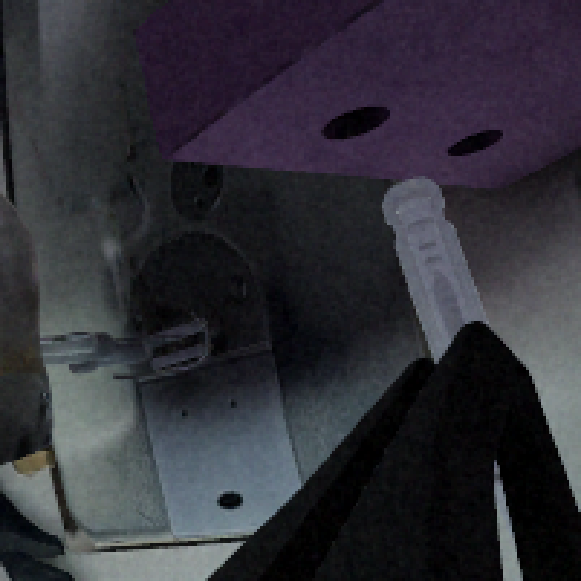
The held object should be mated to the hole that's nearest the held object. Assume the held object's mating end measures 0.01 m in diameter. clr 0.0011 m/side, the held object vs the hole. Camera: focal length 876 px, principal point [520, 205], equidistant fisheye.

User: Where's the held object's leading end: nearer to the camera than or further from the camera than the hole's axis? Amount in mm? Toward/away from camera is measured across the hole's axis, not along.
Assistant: 1.9 mm nearer

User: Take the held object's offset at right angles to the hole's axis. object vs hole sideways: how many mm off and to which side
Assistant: 4.7 mm, right

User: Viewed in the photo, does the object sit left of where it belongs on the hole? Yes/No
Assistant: No

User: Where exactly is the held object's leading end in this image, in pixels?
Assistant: [407, 186]

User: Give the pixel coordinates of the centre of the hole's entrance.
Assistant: [356, 123]

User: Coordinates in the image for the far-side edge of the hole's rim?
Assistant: [360, 134]

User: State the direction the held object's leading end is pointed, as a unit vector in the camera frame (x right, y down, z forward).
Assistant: [-0.34, -0.91, 0.22]

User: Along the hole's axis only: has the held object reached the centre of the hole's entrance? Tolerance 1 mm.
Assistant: no

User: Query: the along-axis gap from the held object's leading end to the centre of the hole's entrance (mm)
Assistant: 14.1

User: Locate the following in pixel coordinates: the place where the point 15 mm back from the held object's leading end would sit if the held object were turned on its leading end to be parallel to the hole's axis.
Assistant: [437, 272]

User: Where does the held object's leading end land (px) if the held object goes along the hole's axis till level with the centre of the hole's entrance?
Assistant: [381, 110]
